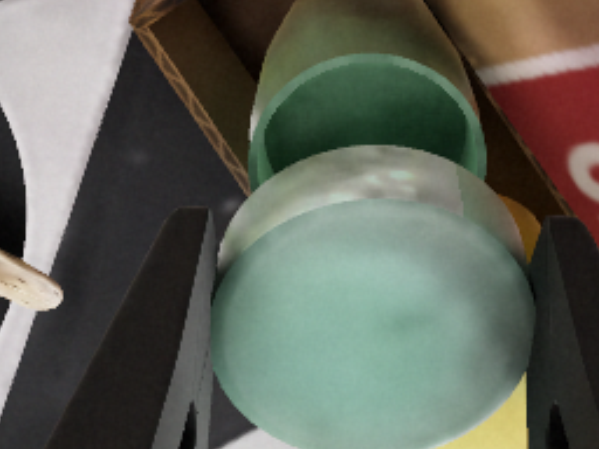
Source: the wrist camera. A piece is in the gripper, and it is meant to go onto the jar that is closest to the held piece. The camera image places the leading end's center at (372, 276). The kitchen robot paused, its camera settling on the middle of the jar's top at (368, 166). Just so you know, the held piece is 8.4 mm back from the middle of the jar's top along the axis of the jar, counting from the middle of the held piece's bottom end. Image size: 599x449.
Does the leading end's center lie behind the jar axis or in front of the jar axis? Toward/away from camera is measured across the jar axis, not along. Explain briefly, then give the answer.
Leading end at (372, 276), jar at (368, 166)
Gap along the axis ≈ 8.4 mm
Pushed straight on, it lands at (369, 235)
Its miss has a component of 68.5 px away from the viewer
Scale that way ≈ 8.59 px/mm
Offset = 68.5 / 8.59 = 8.0 mm
So: behind
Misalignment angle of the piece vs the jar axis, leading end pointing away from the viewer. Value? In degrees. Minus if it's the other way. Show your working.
If it were straight, the piece would be seen about 30° from end-on
It's seen about 38° from end-on
Its tail end leans 38 - 30 = 8° away from the viewer, so its leading end points toward the viewer
So: -8
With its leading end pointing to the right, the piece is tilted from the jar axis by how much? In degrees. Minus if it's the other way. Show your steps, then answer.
Leading end at (372, 276)
10 mm back along its center line: (374, 347)
If it were straight, that would be at (376, 334)
The difference has a component of 3.0 px to the left
At about 11.13 px/mm, that's 3.0 / 11.13 = 0.3 mm
Its tail end leans asin(0.3 / 10) = 2° that way, so its leading end points to the right
So: 2
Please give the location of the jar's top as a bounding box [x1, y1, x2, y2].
[247, 53, 486, 273]
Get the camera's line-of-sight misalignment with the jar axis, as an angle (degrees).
24 degrees
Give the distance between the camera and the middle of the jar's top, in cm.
10.8 cm
